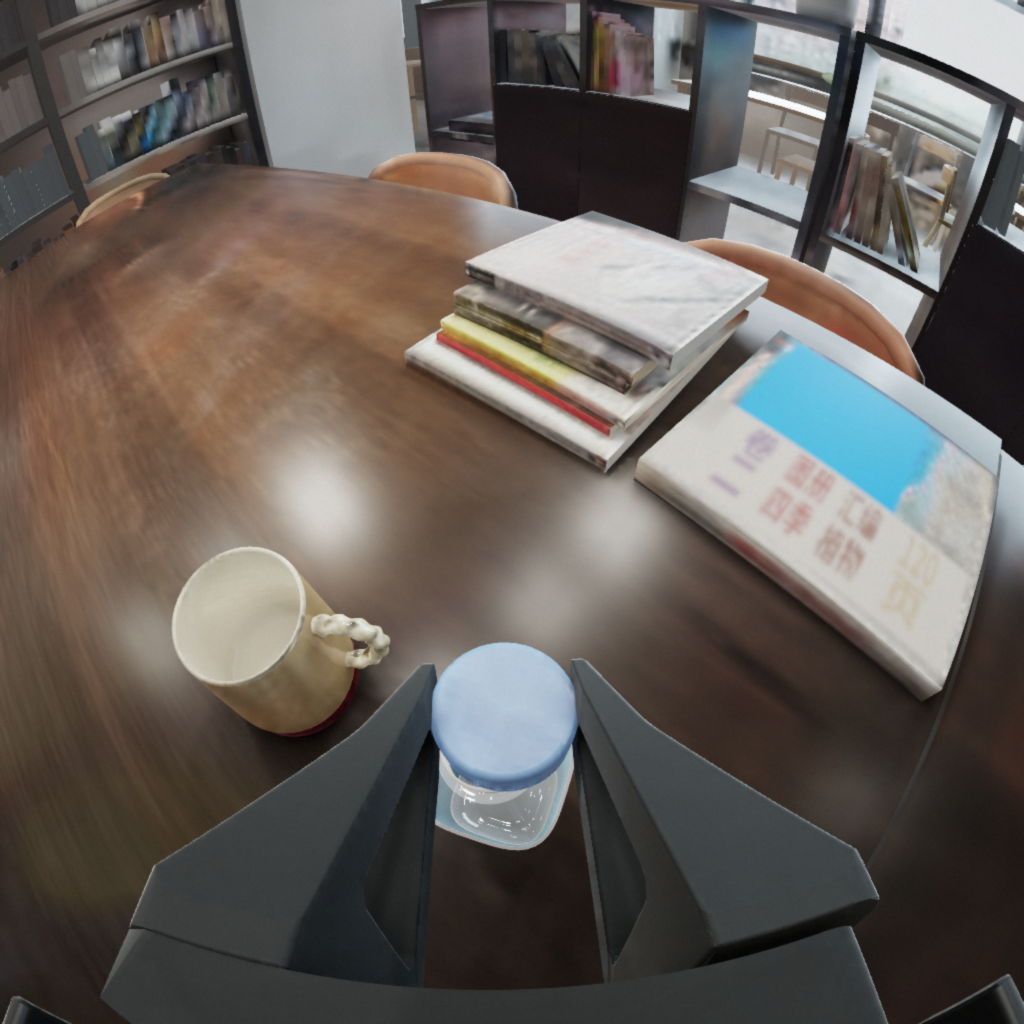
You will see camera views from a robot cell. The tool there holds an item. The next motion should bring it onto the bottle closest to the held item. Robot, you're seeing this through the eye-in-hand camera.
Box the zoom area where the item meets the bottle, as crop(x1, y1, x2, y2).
crop(400, 630, 640, 870)
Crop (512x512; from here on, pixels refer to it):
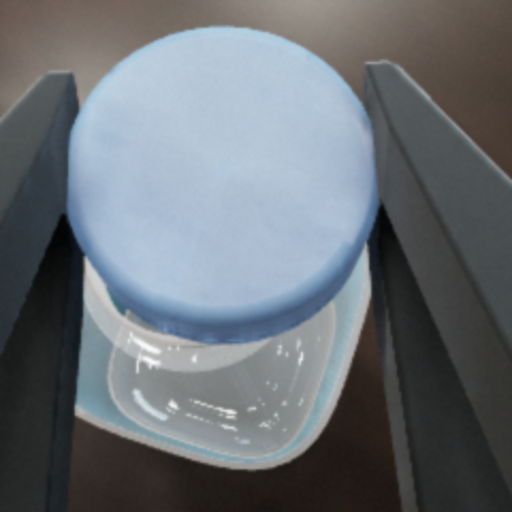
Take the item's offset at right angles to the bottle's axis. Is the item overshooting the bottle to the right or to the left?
right
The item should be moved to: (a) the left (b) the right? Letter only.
a
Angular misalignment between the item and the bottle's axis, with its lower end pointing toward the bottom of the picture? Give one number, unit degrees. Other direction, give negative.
0.3
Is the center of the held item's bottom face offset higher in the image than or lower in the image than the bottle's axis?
lower
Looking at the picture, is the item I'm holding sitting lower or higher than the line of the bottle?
lower
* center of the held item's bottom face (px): (225,206)
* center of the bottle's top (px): (181,241)
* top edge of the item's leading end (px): (225,74)
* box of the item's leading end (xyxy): [82, 74, 369, 345]
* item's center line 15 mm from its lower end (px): (221,169)
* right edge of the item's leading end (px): (369,203)
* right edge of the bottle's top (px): (286,241)
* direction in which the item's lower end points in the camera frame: [0.01, 0.60, 0.80]
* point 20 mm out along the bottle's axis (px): (169,207)
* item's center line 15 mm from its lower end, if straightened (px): (219,170)
